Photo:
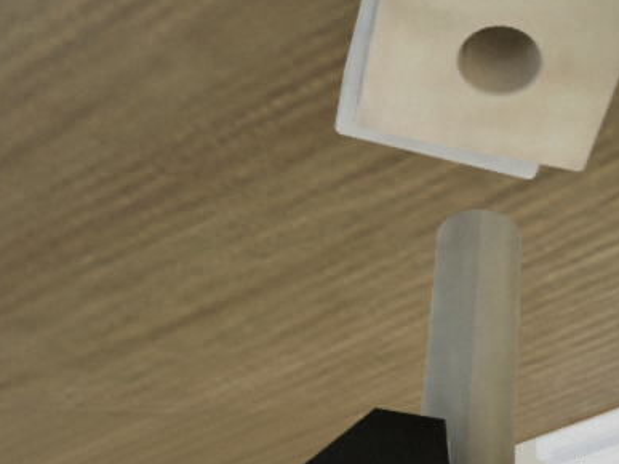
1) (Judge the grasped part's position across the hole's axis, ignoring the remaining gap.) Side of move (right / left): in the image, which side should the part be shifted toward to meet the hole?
Right

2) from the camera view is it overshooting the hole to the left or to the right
to the left

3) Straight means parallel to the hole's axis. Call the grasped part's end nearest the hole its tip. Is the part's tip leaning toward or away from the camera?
It's leaning toward the camera.

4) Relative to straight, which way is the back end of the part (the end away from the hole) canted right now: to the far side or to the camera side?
Far side

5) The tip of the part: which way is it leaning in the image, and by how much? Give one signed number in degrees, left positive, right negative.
-2°

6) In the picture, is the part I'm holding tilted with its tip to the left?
No

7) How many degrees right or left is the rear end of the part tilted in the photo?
2° left.

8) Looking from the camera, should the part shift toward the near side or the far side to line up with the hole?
Near side
